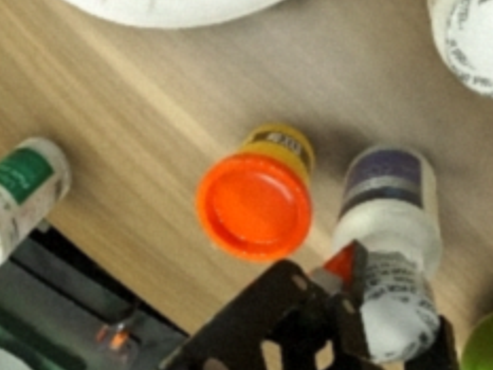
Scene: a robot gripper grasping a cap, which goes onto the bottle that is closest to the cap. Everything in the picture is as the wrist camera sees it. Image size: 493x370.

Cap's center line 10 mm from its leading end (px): [383, 314]
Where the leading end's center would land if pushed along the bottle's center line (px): [384, 293]
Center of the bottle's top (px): [384, 283]

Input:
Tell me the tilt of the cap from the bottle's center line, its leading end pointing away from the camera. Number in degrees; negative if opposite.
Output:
1
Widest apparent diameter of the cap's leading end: 98 px
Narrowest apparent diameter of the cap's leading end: 75 px

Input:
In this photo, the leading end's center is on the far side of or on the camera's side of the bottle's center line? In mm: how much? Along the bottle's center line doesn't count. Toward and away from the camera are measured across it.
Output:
5.0 mm to the far side
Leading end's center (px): [384, 297]
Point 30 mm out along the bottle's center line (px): [381, 338]
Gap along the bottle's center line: 2.5 mm
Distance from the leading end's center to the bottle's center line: 5.0 mm
